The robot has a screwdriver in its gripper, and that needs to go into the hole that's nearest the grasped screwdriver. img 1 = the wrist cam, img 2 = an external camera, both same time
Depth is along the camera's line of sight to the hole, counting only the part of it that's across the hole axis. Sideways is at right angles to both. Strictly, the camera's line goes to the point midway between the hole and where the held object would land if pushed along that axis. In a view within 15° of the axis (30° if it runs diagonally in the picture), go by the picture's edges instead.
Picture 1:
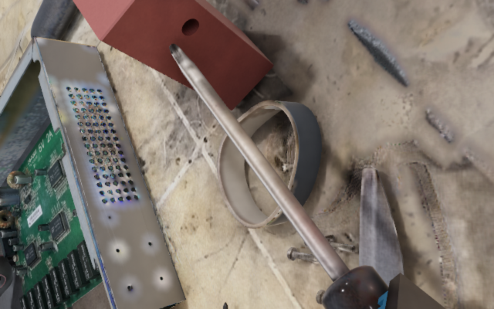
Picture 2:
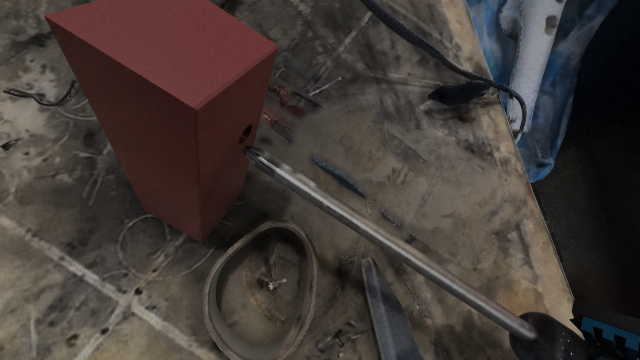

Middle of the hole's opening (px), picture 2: x=245, y=134
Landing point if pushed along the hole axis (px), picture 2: x=230, y=139
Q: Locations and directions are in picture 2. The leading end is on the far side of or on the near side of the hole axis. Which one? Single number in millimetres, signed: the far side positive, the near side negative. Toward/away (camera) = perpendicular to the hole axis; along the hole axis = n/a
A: -9.4
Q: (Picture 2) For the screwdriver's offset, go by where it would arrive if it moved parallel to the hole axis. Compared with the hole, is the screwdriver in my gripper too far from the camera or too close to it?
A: It's too close to the camera.
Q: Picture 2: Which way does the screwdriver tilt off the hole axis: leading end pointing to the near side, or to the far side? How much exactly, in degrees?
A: 1 deg to the far side
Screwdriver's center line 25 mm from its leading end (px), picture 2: x=320, y=198
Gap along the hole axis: 4.2 mm
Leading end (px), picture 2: x=243, y=147
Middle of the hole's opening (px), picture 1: x=190, y=27
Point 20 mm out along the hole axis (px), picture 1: x=218, y=60
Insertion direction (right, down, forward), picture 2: [-0.85, -0.53, -0.06]
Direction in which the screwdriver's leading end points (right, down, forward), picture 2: [-0.83, -0.55, -0.05]
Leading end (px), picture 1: x=171, y=45
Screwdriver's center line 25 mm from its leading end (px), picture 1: x=205, y=91
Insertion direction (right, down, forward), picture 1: [-0.54, -0.69, 0.48]
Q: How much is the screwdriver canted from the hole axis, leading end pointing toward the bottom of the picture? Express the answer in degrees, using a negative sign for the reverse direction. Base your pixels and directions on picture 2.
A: -2
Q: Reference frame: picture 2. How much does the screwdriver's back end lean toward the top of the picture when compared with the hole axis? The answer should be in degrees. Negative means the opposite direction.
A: -2
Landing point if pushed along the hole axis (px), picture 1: x=165, y=38
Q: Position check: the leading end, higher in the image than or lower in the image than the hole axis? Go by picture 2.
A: Lower
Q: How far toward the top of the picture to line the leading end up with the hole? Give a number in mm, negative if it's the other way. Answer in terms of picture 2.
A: +3.5
